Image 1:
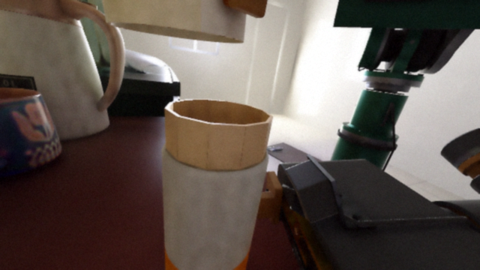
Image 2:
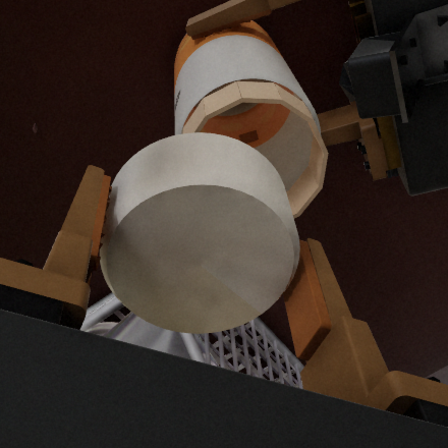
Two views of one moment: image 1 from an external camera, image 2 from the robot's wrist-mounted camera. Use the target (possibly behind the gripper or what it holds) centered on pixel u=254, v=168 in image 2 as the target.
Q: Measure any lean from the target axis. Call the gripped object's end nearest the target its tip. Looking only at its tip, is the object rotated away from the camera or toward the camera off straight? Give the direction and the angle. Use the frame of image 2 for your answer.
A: Toward the camera, 5°
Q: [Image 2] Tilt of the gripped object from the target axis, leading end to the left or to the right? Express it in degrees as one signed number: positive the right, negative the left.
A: 1
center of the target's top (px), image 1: (221, 109)
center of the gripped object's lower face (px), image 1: (182, 35)
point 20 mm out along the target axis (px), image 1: (225, 62)
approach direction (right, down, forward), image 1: [-0.13, 0.93, 0.35]
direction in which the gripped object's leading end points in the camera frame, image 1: [-0.10, 0.90, 0.42]
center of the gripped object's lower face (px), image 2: (197, 215)
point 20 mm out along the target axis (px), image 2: (262, 196)
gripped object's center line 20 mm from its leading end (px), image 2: (200, 257)
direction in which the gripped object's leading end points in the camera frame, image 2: [-0.04, -0.57, 0.82]
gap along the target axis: 28 mm
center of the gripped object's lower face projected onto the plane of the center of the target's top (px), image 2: (194, 173)
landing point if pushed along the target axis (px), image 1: (182, 102)
